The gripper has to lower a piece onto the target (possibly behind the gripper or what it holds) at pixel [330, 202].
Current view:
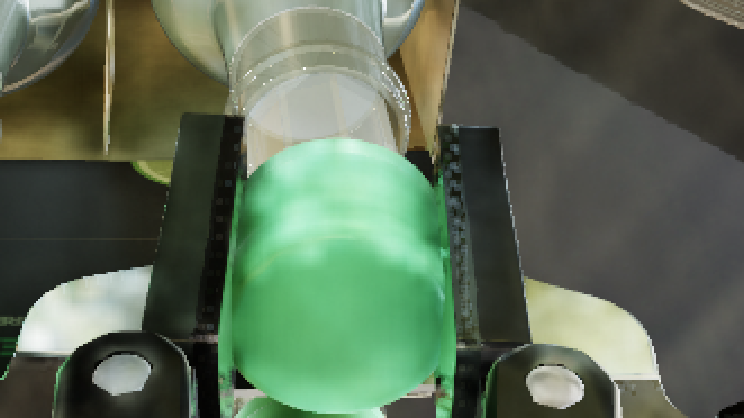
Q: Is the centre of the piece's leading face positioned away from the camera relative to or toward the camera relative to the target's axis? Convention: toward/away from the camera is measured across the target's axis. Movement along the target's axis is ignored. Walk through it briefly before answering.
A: Leading end at x=336, y=227, target at x=330, y=202
Gap along the axis ≈ 8.8 mm
Pushed straight on, it lands at x=329, y=184
Its miss has a component of 18.0 px toward the camera
Scale that way ≈ 6.53 px/mm
Offset = 18.0 / 6.53 = 2.8 mm
Final answer: Toward

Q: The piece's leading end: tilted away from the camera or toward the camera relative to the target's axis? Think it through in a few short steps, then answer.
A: Leading end at x=336, y=227
10 mm back along its center line: x=336, y=279
If it were straight, that would be at x=346, y=280
The difference has a component of 2.3 px toward the camera
At about 6.99 px/mm, that's 2.3 / 6.99 = 0.3 mm
Its rear end leans asin(0.3 / 10) = 2° that way, so its leading end points away from the camera
Final answer: Away

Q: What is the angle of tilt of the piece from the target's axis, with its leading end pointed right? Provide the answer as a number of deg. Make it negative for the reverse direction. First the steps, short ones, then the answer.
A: Leading end at x=336, y=227
10 mm back along its center line: x=336, y=279
If it were straight, that would be at x=346, y=280
The difference has a component of 9.0 px left
At about 8.95 px/mm, that's 9.0 / 8.95 = 1.0 mm
Its rear end leans asin(1.0 / 10) = 6° that way, so its leading end points right
Final answer: +6
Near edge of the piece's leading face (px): x=321, y=137
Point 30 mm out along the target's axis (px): x=359, y=368
